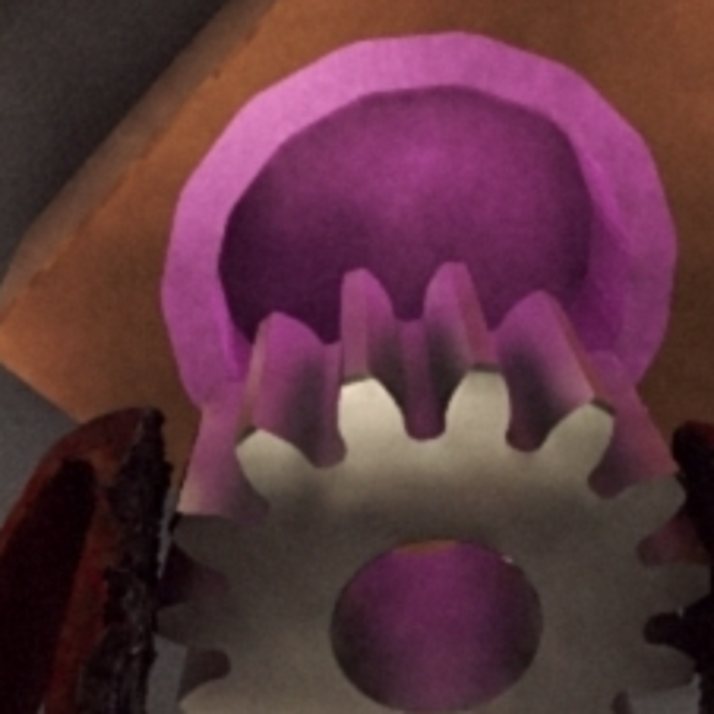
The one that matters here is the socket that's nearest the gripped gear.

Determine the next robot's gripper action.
Swing the gripped gear's back end 3.4° right and 7.0° away from the camera, pivoting on its leading end. Shift the gripped gear 6.5 mm right and 6.6 mm towards the camera. Then guide it straight in.
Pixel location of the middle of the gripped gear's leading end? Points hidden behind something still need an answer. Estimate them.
x=419, y=480
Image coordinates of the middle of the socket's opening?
x=427, y=293
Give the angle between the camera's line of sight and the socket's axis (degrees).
24.8
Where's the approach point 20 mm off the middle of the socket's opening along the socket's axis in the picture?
x=459, y=377
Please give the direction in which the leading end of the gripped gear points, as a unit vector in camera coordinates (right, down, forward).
[0.05, -0.29, 0.96]
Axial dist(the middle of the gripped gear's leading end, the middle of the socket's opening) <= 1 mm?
no
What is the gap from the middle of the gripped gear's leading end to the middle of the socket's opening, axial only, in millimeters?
24.4
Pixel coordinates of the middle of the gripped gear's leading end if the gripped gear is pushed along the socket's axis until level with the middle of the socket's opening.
x=387, y=363
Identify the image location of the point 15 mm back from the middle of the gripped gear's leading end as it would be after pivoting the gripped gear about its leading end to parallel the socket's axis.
x=445, y=576
